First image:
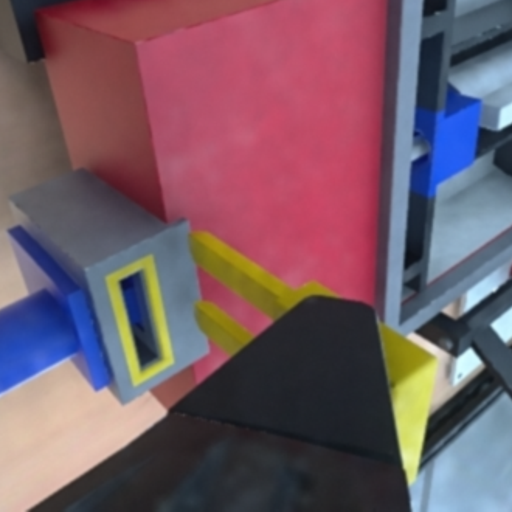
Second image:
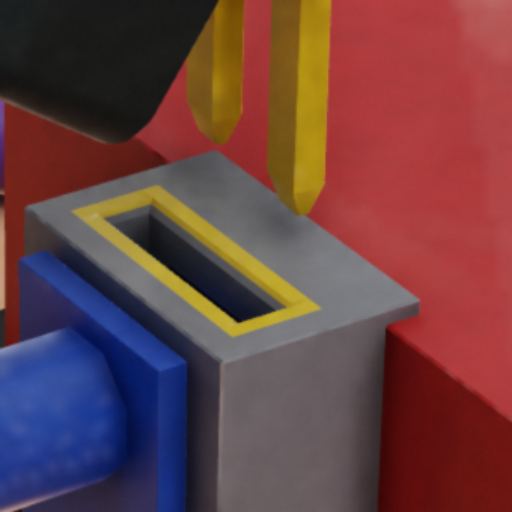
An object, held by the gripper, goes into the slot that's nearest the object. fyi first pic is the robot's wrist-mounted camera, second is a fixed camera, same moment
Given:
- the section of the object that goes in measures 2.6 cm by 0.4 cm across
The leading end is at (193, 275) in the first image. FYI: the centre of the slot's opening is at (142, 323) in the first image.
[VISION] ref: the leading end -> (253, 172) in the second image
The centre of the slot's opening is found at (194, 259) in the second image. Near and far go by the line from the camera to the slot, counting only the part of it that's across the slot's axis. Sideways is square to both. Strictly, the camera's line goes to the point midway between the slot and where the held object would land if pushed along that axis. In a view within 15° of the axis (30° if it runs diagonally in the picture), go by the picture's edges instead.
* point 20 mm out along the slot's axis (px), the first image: (191, 369)
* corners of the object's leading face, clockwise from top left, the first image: (185, 232), (194, 228), (200, 314), (192, 319)
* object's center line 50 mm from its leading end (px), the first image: (356, 400)
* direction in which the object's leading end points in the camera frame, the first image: [-0.60, -0.39, 0.70]
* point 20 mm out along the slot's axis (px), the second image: (197, 102)
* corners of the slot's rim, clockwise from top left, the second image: (103, 215), (151, 200), (288, 304), (239, 320)
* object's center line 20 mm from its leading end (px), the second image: (257, 16)
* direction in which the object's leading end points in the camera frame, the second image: [0.01, 0.82, 0.57]
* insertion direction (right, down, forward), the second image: [0.01, 0.82, 0.57]
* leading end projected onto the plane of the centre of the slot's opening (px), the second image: (252, 198)
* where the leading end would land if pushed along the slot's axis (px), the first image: (185, 269)

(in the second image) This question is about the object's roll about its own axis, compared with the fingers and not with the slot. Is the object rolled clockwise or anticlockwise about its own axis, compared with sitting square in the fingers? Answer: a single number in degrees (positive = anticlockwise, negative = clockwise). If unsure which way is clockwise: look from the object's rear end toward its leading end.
-5.4

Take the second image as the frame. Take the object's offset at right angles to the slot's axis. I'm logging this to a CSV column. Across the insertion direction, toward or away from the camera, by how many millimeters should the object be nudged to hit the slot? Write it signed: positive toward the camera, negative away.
14.7

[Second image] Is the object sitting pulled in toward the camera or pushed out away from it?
Pushed out away from the camera, 14.7 mm.

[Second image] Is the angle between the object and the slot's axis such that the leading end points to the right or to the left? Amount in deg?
right, 0.1 deg

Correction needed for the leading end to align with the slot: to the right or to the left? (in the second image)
left

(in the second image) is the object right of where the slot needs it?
yes

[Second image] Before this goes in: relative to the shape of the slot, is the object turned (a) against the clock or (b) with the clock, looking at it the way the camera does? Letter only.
b

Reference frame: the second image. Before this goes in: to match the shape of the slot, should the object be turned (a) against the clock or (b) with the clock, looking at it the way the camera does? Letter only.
a
